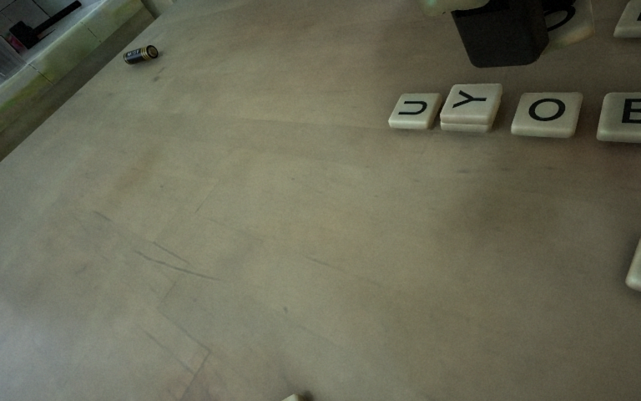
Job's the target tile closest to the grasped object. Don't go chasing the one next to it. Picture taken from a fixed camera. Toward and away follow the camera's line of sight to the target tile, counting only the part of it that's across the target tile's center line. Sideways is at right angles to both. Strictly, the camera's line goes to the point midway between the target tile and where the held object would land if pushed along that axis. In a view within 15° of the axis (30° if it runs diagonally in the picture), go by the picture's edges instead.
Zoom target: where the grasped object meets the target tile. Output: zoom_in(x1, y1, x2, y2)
zoom_in(461, 0, 641, 180)
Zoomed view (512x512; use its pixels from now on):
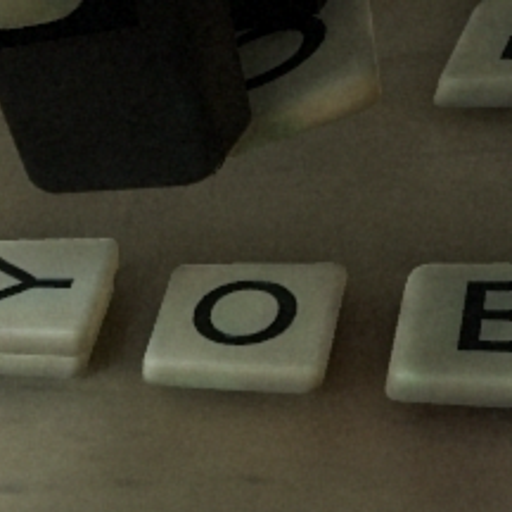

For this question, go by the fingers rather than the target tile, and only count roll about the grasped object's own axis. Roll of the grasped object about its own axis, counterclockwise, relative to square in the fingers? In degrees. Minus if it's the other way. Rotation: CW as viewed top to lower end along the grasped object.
+25.0

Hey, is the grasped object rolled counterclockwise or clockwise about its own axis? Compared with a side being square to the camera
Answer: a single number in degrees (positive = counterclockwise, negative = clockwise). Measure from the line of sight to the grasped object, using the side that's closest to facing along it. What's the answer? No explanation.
-5.8

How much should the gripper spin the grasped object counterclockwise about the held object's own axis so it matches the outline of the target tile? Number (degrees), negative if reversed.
-9.7

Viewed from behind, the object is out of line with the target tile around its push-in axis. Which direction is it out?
Counterclockwise

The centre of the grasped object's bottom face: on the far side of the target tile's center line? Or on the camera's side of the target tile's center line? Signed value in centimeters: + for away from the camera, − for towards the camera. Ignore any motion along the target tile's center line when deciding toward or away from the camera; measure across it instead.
+0.65

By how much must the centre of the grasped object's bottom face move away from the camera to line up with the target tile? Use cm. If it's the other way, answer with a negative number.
-0.65

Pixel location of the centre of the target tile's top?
(244, 311)

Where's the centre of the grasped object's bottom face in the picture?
(263, 93)

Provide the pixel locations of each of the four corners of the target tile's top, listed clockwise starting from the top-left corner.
(173, 260), (351, 258), (326, 370), (140, 362)

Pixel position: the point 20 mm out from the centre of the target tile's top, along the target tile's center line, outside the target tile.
(264, 172)

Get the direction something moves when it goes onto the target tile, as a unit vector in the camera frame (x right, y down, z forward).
[0.40, 0.56, 0.73]

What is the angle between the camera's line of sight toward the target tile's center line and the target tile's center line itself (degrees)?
47.5

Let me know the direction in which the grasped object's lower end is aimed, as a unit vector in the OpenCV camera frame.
[0.62, 0.54, 0.56]

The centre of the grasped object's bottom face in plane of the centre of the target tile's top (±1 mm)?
No

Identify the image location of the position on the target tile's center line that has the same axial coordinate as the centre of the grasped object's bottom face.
(270, 128)

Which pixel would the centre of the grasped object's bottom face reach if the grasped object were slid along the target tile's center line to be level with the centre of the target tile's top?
(239, 276)
